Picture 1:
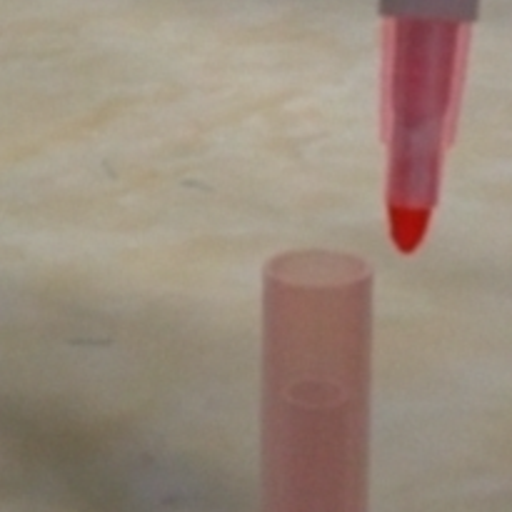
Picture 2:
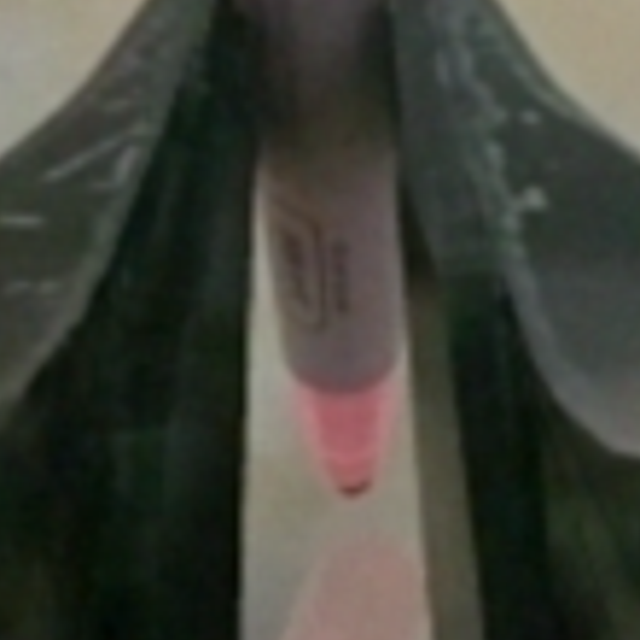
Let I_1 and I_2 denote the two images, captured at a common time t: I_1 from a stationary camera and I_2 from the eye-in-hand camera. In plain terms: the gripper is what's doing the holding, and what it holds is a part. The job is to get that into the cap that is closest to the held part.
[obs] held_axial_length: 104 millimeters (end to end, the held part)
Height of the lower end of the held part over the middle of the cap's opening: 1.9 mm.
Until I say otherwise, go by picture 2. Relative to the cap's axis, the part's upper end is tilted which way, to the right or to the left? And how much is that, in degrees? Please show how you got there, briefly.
Bottom at (351, 488)
50 mm back along its center line: (331, 177)
If it were straight, that would be at (464, 180)
The difference has a component of 124.5 px to the left
At about 12.52 px/mm, that's 124.5 / 12.52 = 9.9 mm
Its upper end leans asin(9.9 / 50) = 11° that way, so its bottom points to the right
Answer: 11 degrees left
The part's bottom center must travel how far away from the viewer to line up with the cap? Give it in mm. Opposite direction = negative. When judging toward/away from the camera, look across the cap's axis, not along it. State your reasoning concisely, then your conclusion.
Picture 2: bottom at (351, 488), cap at (371, 597)
Picture 1: bottom at (405, 254), cap at (318, 266)
Let g be the gap along the axis, d the offset away from picture 2's camera, and s the offset to the right in picture 2
s ≈ -5.4 mm
In picture 2 it looks 8.1 mm out along the axis: 0.45 g + 0.89 d + 0.03 s = 8.1
In picture 1 it looks 1.5 mm out along the axis: 0.94 g - 0.21 d - 0.27 s = 1.5
Solving: g = 1.9 mm, d = 8.3 mm
Answer: -8.3
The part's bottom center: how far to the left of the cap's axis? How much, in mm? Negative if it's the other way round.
5.4
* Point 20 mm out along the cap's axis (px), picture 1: (321, 94)
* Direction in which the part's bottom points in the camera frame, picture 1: [-0.08, 0.99, 0.15]
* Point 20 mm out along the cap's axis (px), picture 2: (414, 493)
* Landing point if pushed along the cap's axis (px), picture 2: (348, 497)
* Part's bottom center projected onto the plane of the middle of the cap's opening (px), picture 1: (405, 270)
